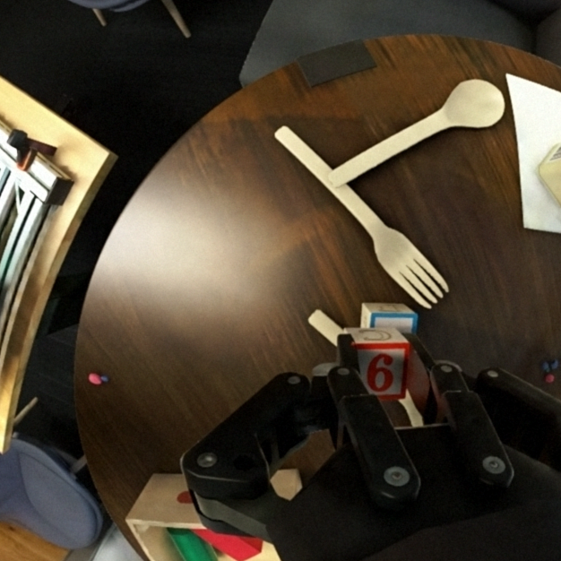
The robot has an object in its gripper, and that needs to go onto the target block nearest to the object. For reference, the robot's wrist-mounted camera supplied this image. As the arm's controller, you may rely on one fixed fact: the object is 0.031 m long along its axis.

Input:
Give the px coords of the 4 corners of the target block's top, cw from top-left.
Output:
[369, 312], [417, 313], [413, 358], [366, 359]
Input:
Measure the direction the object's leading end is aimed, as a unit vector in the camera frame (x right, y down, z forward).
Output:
[0.00, -0.22, 0.98]
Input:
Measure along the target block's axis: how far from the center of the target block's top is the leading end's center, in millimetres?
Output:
11.6 mm
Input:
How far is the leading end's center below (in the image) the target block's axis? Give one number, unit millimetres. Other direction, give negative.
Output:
6.2
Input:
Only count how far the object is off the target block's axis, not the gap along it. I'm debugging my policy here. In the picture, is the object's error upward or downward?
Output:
Downward
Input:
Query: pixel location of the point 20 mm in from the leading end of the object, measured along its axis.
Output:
[374, 365]
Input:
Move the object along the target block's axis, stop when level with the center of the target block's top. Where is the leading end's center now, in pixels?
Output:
[365, 346]
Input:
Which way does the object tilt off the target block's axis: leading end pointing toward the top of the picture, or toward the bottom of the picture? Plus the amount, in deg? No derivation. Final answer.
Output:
0°
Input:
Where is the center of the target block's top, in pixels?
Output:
[392, 336]
